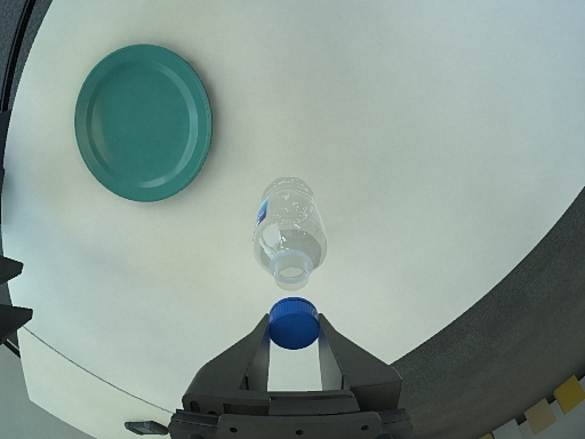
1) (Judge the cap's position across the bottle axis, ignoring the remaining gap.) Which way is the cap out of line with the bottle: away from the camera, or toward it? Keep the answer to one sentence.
It is out of line away from the camera.
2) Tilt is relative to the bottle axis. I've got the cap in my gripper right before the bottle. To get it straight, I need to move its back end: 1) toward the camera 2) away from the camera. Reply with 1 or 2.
2
